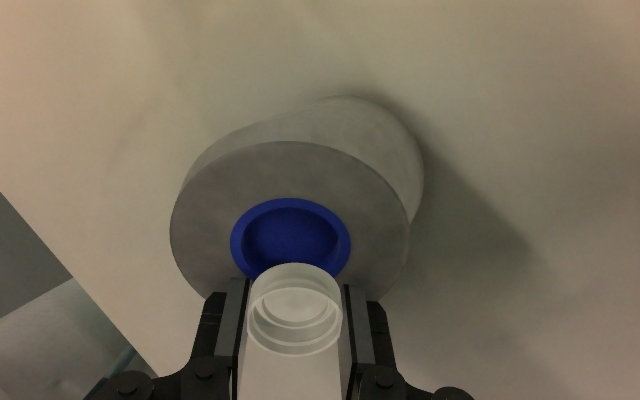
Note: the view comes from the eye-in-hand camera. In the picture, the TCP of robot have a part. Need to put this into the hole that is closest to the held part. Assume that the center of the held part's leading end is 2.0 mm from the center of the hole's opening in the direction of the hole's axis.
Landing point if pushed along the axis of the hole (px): [295, 292]
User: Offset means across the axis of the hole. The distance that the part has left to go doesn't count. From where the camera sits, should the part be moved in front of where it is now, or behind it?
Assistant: in front
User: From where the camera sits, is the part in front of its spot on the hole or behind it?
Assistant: behind
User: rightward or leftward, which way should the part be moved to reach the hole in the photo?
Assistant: leftward
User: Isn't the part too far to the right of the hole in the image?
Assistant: Yes
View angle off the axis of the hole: 39.8°
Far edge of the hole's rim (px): [288, 283]
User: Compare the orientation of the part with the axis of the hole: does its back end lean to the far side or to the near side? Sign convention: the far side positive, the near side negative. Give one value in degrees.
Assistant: -1.3
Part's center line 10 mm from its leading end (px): [294, 317]
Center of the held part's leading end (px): [295, 296]
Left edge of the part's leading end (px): [249, 294]
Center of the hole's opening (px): [290, 247]
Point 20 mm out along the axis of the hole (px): [287, 290]
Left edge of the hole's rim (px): [240, 245]
